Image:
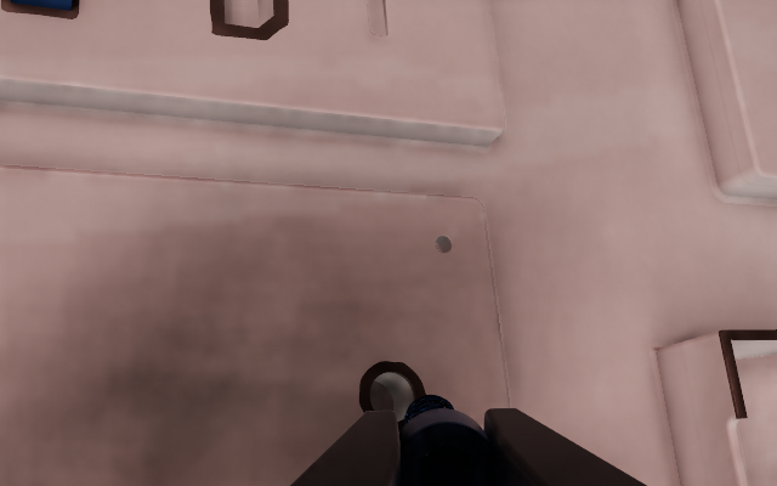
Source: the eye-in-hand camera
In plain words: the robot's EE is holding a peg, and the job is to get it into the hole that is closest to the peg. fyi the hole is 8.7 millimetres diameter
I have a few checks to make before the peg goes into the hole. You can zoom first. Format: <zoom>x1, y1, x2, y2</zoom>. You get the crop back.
<zoom>300, 196, 590, 486</zoom>
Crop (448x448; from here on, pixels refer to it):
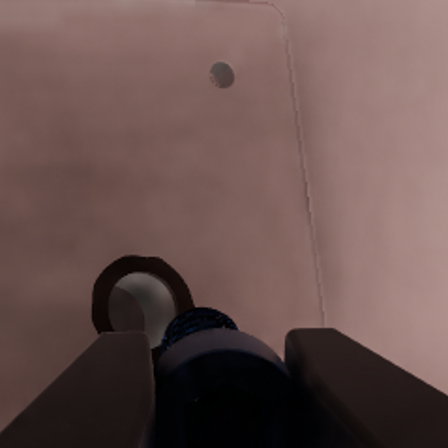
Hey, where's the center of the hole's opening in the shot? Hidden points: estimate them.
(143, 310)
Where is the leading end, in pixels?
(201, 346)
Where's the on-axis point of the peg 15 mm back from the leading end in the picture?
(213, 386)
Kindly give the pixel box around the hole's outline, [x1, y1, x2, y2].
[108, 271, 178, 348]
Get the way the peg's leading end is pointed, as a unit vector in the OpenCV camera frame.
[-0.02, -0.02, 1.00]
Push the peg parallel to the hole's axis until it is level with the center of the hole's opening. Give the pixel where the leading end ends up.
(124, 369)
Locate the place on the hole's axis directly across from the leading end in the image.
(221, 280)
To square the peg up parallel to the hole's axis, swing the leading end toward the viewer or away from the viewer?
Toward
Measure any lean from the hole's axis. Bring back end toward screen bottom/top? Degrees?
Toward screen top, 12.4°
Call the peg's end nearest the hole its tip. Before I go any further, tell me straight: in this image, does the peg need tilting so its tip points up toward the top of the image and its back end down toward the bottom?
No
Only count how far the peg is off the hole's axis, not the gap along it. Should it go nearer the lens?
No
